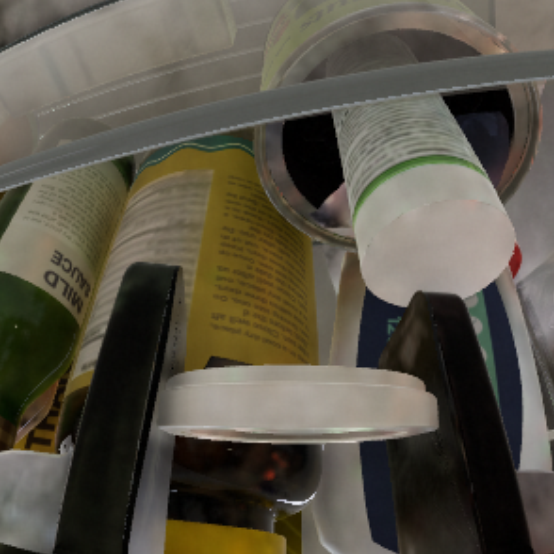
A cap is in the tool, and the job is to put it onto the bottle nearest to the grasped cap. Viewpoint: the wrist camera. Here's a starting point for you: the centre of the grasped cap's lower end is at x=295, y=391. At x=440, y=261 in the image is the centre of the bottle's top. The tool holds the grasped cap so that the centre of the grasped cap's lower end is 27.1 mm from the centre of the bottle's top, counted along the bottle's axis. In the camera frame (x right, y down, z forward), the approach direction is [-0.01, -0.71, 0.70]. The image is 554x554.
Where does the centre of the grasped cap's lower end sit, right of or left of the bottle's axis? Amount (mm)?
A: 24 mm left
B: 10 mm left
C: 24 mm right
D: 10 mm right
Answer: A
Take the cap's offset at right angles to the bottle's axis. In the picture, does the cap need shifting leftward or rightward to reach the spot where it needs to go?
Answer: It needs shifting rightward.
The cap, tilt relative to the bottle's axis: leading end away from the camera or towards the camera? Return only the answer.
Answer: towards
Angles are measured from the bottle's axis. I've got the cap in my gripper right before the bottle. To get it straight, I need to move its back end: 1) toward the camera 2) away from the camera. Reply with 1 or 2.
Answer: 1
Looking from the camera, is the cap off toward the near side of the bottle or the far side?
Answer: Near side
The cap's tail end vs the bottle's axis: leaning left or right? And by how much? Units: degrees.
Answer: left, 5°
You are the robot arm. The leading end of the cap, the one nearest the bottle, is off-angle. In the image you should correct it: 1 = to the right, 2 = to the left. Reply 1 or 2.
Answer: 2
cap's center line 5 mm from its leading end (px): x=295, y=431
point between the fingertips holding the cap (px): x=291, y=315
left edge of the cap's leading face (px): x=180, y=391
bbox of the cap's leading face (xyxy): [166, 363, 424, 407]
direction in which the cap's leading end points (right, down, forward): [0.01, -0.88, 0.48]
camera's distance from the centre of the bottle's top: 8.2 cm
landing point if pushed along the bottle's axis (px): x=292, y=235
